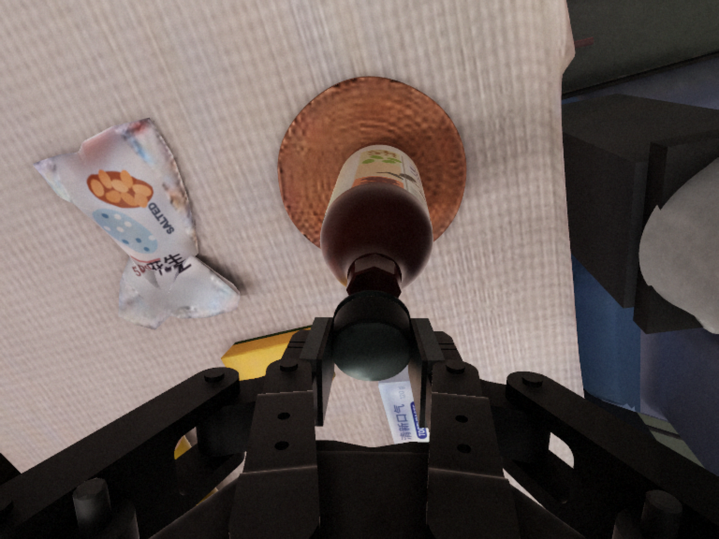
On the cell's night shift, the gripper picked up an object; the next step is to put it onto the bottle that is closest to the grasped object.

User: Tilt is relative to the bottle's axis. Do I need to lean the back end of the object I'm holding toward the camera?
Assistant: Yes.
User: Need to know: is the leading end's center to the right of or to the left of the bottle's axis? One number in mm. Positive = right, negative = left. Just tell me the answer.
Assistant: 0
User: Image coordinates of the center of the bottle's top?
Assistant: (373, 290)
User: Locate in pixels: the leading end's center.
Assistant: (371, 321)
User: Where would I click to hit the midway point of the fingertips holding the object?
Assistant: (371, 349)
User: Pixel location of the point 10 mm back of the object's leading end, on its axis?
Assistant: (371, 339)
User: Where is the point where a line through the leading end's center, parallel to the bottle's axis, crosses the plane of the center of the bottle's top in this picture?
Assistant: (373, 291)
